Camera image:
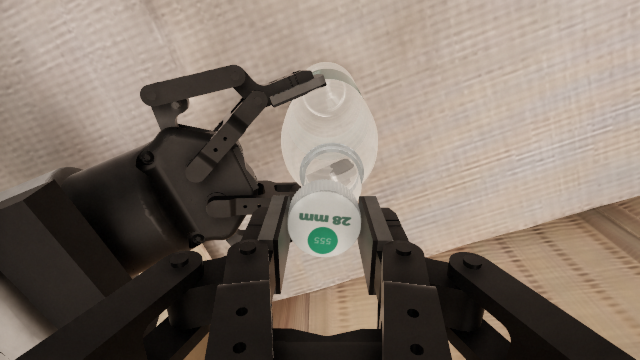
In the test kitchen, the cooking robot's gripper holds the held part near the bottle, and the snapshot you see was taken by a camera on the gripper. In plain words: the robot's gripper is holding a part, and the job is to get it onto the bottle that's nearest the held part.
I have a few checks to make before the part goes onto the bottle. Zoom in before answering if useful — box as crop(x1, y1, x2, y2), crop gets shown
crop(250, 150, 400, 300)
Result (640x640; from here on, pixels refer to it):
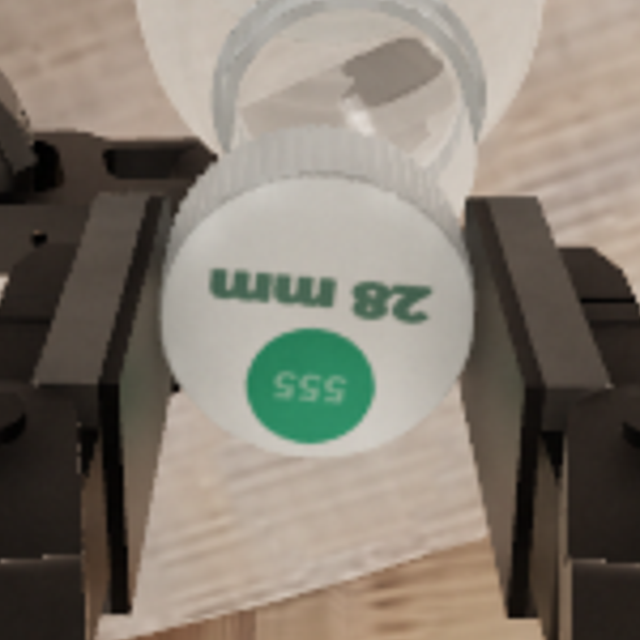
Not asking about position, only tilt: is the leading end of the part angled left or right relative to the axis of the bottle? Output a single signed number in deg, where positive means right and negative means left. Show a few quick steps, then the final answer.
Leading end at (315, 265)
10 mm back along its center line: (317, 306)
If it were straight, that would be at (316, 318)
The difference has a component of 1.2 px right
At about 10.32 px/mm, that's 1.2 / 10.32 = 0.1 mm
Its rear end leans asin(0.1 / 10) = 1° that way, so its leading end points left
Answer: -1
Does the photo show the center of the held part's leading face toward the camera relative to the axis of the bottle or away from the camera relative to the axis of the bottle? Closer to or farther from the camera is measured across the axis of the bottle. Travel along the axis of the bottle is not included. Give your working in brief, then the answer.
Leading end at (315, 265), bottle at (353, 166)
Gap along the axis ≈ 7.4 mm
Pushed straight on, it lands at (315, 230)
Its miss has a component of 62.4 px away from the camera
Scale that way ≈ 8.25 px/mm
Offset = 62.4 / 8.25 = 7.6 mm
Answer: Away
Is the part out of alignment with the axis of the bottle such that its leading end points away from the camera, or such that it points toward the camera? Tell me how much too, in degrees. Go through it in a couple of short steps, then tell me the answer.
If it were straight, the part would be seen about 31° from end-on
It's seen about 23° from end-on
Its rear end leans 31 - 23 = 8° toward the camera, so its leading end points away from the camera
Answer: 8° away
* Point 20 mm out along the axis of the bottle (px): (360, 263)
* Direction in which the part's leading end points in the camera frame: [0.00, -0.30, 0.95]
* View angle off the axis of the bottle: 27°
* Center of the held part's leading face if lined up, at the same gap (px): (355, 199)
